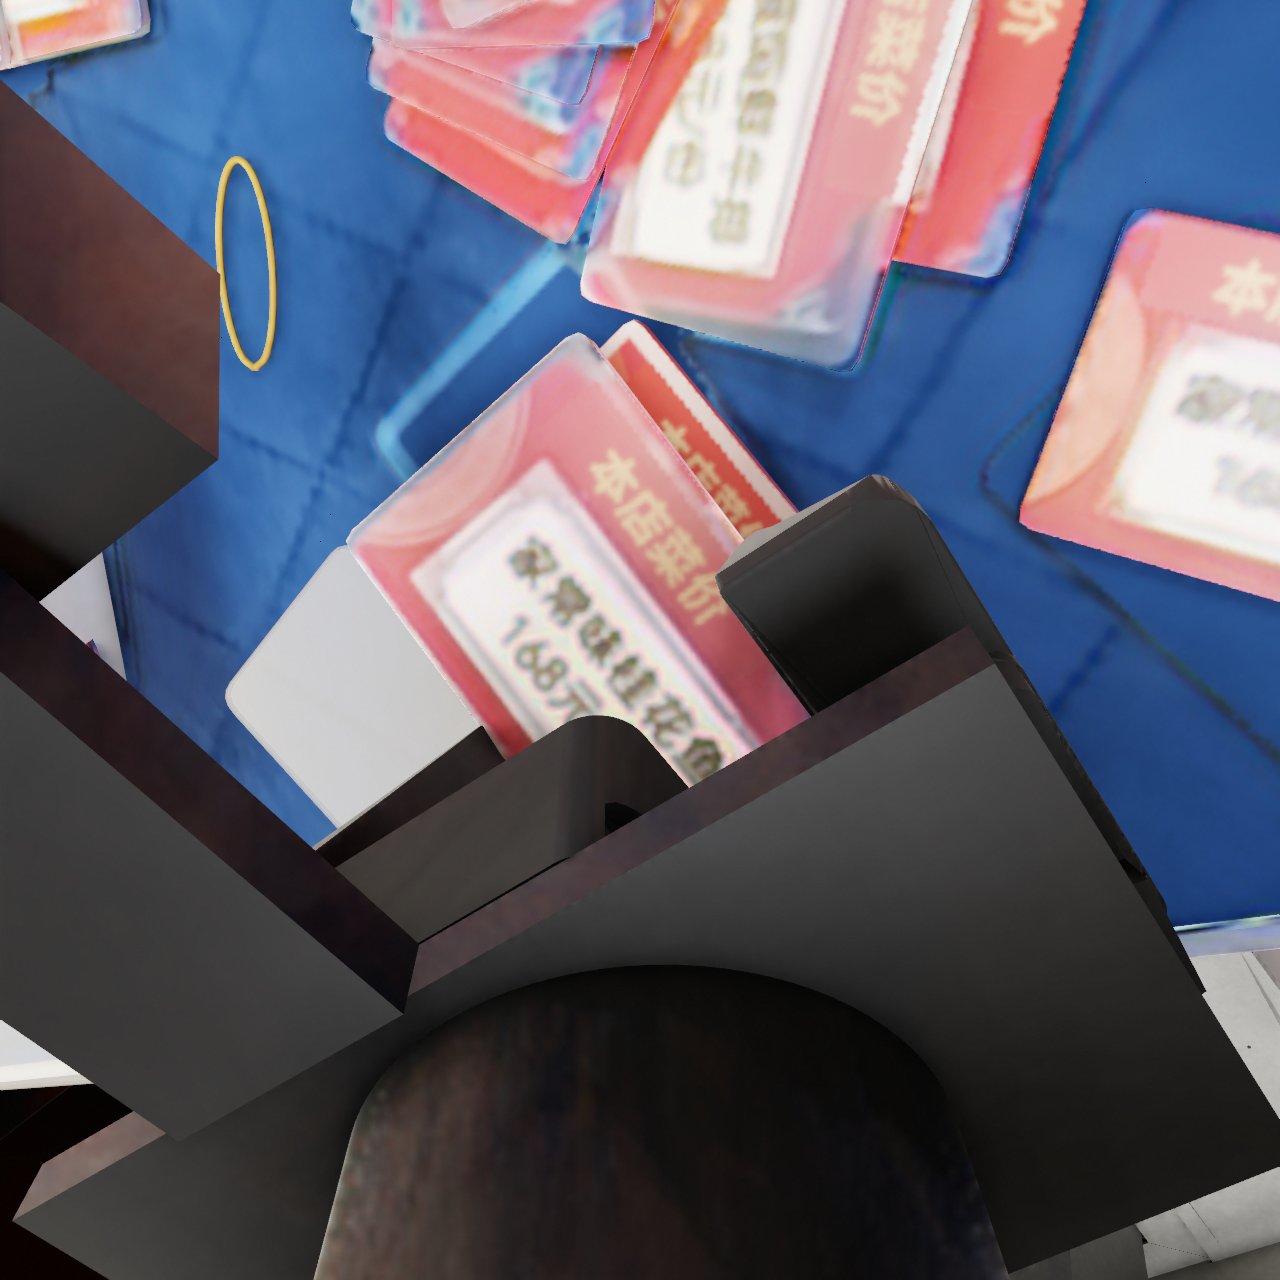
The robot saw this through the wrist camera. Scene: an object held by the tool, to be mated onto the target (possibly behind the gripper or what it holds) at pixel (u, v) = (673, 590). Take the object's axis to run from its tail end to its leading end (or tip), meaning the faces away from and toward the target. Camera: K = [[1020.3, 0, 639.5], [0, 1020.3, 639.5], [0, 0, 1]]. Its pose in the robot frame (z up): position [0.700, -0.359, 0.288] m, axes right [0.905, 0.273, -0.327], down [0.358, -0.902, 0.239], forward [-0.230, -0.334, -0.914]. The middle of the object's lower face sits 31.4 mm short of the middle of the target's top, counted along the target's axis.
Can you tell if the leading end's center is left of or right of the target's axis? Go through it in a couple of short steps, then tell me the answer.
Leading end at (616, 645), target at (673, 590)
Gap along the axis ≈ 31.4 mm
Pushed straight on, it lands at (669, 608)
Its miss has a component of 3.8 px left
Scale that way ≈ 4.61 px/mm
Offset = 3.8 / 4.61 = 0.8 mm
Final answer: Left
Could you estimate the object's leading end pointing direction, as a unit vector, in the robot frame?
[-0.05, -0.12, -0.99]
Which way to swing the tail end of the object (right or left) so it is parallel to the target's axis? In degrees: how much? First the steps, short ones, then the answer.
Leading end at (616, 645)
10 mm back along its center line: (601, 654)
If it were straight, that would be at (596, 659)
The difference has a component of 4.6 px right
At about 5.48 px/mm, that's 4.6 / 5.48 = 0.8 mm
Its tail end leans asin(0.8 / 10) = 5° that way, so its leading end points left
Final answer: Left, 5°
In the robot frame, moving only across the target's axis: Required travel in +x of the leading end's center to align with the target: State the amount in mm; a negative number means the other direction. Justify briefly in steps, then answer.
Move right ≈ 0.8 mm, along [0.96, 0.29, 0.00]
Move down in the image ≈ -3.9 mm, along [0.29, -0.96, 0.00]
x: 0.8 × 0.96 + -3.9 × 0.29 = -0.4 mm
Final answer: -0.4
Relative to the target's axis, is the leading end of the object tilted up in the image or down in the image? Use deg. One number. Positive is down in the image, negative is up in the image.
6
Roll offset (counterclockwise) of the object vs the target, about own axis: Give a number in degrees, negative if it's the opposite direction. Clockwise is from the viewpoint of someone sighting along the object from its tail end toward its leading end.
-2
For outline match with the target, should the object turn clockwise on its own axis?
No
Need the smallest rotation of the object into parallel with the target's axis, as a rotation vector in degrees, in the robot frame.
[7, -3, 0]
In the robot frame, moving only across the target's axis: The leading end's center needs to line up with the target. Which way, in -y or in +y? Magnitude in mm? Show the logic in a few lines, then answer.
Move right ≈ 0.8 mm, along [0.96, 0.29, 0.00]
Move down in the image ≈ -3.9 mm, along [0.29, -0.96, 0.00]
y: 0.8 × 0.29 + -3.9 × -0.96 = 4.0 mm
Final answer: +y, 4.0 mm
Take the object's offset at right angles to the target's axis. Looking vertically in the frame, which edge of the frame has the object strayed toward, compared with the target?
The bottom edge
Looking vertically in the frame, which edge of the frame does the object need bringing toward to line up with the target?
The top edge
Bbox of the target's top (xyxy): [439, 311, 938, 841]
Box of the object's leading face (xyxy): [349, 328, 913, 937]
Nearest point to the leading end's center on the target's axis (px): (620, 624)
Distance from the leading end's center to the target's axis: 4.0 mm
